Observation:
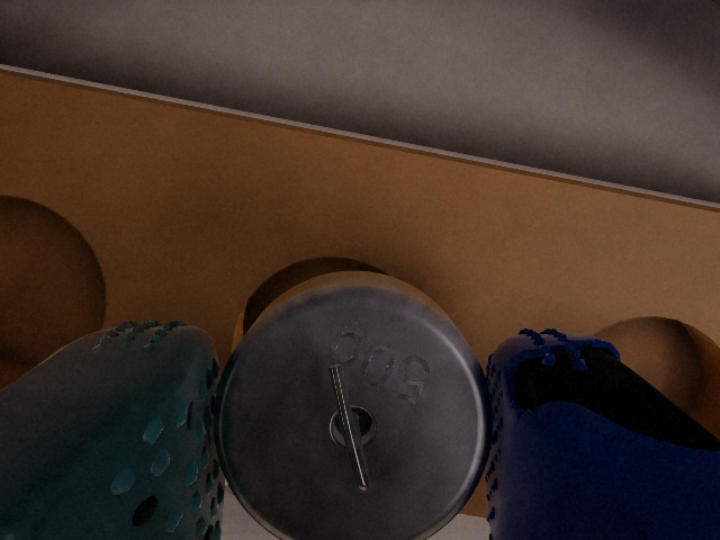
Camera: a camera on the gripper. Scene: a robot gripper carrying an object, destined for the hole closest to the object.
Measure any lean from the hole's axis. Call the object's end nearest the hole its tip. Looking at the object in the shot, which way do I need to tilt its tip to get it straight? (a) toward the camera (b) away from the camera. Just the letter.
a
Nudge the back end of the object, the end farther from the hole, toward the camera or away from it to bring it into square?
Away from it
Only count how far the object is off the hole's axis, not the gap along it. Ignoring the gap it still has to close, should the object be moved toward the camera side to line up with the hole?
No
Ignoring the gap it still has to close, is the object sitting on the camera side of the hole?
Yes
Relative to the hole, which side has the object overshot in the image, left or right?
Right
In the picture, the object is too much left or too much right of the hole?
Too much right
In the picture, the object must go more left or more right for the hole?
More left
